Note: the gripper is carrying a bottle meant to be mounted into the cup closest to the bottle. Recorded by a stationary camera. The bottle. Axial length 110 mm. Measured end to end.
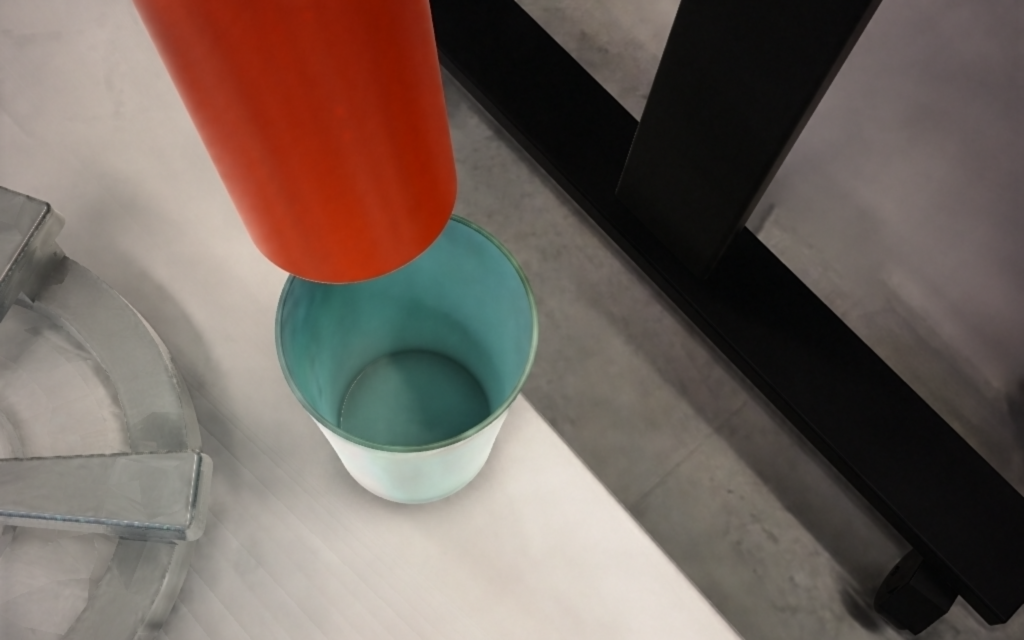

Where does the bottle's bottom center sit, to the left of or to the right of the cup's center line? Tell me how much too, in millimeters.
7 mm left
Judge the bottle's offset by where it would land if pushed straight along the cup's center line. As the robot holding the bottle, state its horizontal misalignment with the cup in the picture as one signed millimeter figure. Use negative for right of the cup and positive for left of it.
+7 mm
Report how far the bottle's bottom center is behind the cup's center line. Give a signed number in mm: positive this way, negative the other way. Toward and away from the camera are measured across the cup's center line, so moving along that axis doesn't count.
+12
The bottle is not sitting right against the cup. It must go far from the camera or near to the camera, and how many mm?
Near to the camera, by 12 mm.
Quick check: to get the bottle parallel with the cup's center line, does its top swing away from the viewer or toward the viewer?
Toward
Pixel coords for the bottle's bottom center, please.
(351, 195)
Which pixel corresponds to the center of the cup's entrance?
(407, 323)
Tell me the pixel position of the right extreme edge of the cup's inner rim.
(531, 308)
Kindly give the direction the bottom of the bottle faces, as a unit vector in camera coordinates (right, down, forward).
[0.06, 0.50, 0.87]
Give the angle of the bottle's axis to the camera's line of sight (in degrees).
39
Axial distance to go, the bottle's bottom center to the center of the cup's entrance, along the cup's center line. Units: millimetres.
27 mm
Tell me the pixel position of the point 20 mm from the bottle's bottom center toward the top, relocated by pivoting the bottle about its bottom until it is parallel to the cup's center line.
(340, 126)
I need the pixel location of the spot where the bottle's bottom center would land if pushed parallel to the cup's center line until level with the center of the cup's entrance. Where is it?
(362, 265)
